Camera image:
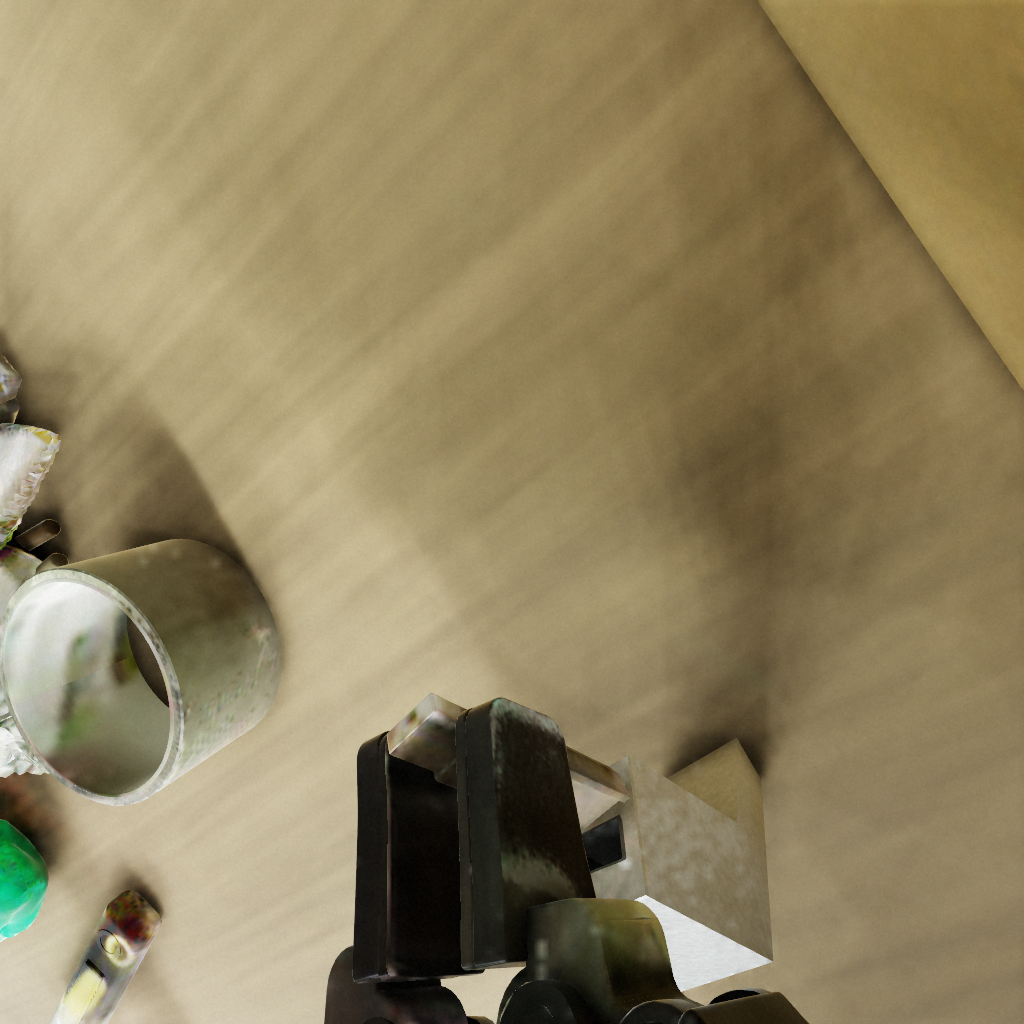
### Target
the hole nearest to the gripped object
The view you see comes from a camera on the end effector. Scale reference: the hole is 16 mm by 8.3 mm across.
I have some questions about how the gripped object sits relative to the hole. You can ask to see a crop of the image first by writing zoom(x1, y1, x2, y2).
zoom(390, 600, 700, 910)
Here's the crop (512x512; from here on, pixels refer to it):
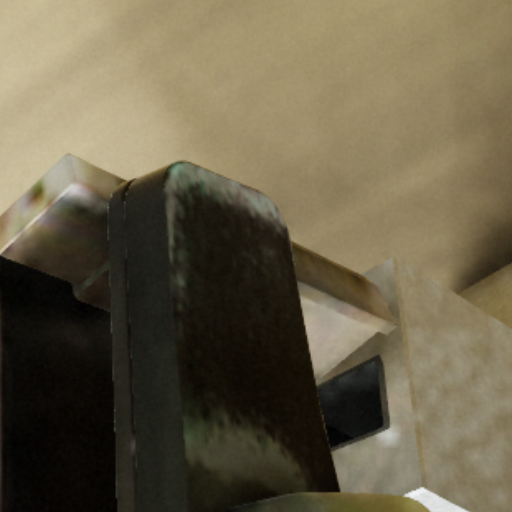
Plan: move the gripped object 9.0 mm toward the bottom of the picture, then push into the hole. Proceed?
No. Tilt the gripped object's tail end 4.6° toward the top of the picture and 10.5° away from the viewer, pivoting on its leading end. Roll it 14.0° clockwise, as seen from its tail end. Then make that move, and slide it straight in.
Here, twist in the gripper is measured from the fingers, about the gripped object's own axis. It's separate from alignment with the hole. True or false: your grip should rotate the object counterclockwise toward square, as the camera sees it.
False
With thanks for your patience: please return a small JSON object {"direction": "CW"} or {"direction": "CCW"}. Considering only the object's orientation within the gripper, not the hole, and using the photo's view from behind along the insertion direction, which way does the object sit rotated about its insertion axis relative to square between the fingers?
{"direction": "CCW"}
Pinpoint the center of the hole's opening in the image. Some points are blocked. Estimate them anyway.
(333, 415)
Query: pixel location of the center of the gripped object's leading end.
(344, 336)
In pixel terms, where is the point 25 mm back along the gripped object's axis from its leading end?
(217, 281)
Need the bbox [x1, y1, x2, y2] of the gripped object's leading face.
[295, 280, 397, 386]
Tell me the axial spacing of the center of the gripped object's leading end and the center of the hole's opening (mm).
3.1
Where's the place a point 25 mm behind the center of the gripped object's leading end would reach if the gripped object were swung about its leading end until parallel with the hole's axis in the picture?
(202, 254)
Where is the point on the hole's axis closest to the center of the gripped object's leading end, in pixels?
(316, 406)
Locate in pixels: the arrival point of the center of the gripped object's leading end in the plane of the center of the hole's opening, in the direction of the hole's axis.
(360, 345)
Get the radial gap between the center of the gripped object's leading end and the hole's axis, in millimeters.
9.0
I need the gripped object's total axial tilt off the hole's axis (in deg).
11.4
